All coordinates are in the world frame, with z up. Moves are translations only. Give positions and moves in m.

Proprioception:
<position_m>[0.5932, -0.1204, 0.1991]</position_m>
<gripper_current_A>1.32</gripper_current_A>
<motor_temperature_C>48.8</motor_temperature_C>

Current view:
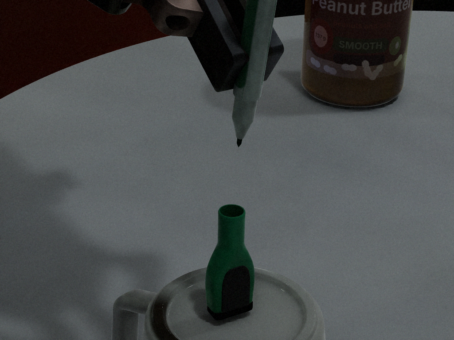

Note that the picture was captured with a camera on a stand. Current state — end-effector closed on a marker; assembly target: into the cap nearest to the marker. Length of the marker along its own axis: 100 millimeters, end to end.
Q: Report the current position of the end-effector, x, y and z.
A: [0.5932, -0.1204, 0.1991]
